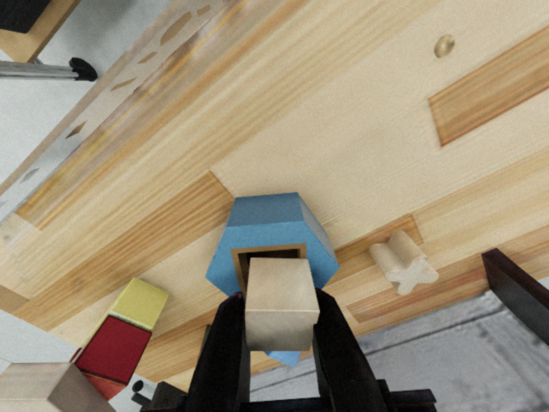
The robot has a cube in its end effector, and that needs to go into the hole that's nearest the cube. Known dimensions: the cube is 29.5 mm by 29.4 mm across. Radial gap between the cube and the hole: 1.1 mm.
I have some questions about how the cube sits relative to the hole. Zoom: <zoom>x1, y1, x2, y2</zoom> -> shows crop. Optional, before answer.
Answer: <zoom>210, 230, 350, 370</zoom>
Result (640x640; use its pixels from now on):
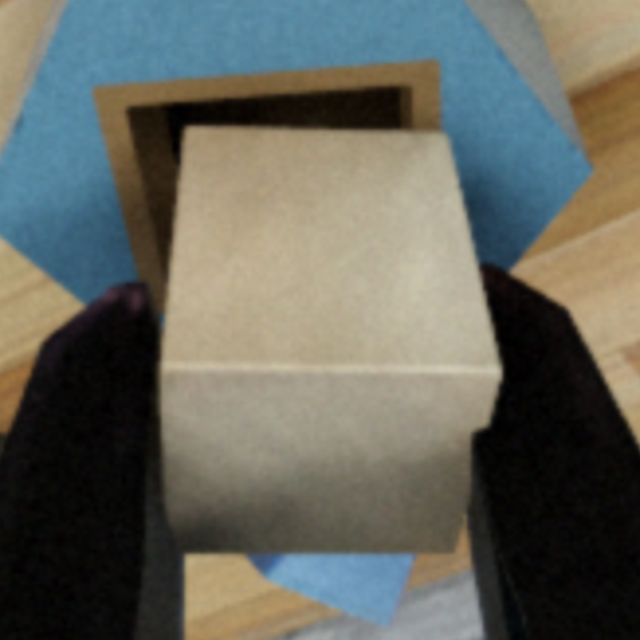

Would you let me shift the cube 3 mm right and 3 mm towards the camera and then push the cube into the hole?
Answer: Not yet. That move goes the wrong way. Roll the cube 9 degrees counterclockwise, as seen from its tail end. Shift the cube 3 mm left and 3 mm towards the camera. Then push it straight in.

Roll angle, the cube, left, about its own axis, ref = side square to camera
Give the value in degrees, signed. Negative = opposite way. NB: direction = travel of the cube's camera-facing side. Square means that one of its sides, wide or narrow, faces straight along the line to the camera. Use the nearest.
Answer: -6

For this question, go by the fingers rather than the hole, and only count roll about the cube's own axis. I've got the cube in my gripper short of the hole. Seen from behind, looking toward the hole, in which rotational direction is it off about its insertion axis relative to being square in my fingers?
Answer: Clockwise

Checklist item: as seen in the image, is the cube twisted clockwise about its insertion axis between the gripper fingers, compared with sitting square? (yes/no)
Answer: Yes

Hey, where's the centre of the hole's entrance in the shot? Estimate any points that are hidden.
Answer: (281, 198)

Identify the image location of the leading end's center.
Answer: (308, 219)

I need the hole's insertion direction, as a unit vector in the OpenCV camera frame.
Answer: [-0.01, -0.49, 0.87]

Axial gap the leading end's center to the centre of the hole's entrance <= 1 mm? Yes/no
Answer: Yes

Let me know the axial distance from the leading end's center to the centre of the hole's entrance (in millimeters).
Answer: 0 mm

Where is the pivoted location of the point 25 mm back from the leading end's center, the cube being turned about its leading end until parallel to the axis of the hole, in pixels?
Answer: (314, 423)

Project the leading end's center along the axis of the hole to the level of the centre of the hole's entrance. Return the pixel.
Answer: (307, 216)
